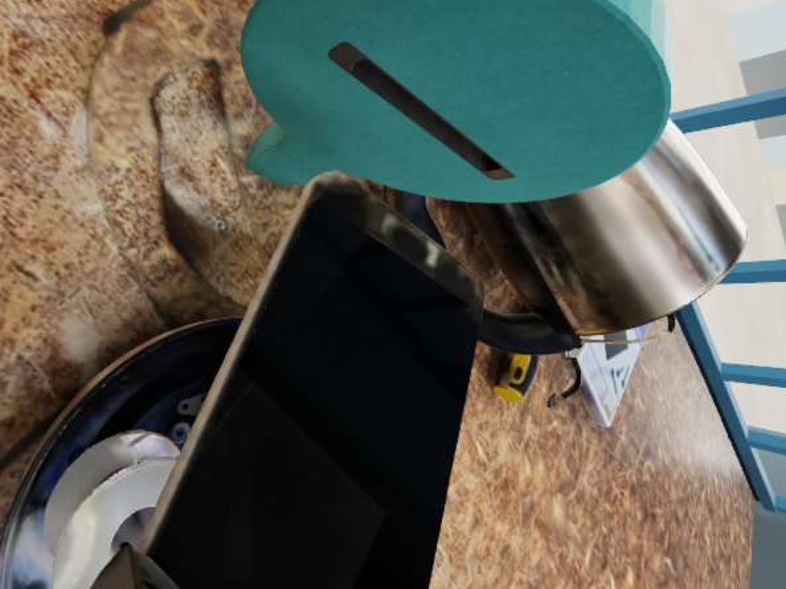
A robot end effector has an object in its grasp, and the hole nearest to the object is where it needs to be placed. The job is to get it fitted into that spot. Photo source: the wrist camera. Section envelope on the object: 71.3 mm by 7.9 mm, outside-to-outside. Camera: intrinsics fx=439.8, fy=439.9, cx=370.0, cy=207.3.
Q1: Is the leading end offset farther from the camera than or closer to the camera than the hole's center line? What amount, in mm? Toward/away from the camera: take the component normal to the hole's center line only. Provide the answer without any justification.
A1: Closer, 5.4 mm
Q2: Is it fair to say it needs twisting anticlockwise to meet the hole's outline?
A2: No
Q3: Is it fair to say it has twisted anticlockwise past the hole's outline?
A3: Yes
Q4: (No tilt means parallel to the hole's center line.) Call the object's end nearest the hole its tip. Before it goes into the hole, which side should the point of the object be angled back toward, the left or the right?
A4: It should be angled back toward the left.
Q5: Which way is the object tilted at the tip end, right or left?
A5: Right
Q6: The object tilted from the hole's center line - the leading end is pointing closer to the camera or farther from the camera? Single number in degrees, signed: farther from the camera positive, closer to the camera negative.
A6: 10
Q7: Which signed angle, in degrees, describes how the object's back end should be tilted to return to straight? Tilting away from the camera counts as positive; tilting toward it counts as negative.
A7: +10°
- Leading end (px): (410, 229)
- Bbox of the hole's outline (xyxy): [350, 59, 499, 171]
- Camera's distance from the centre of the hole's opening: 15.6 cm
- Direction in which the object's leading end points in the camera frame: [0.31, -0.82, 0.48]
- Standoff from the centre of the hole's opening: 40.5 mm
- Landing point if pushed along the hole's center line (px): (436, 116)
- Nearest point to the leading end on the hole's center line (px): (408, 234)
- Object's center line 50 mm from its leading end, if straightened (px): (371, 404)
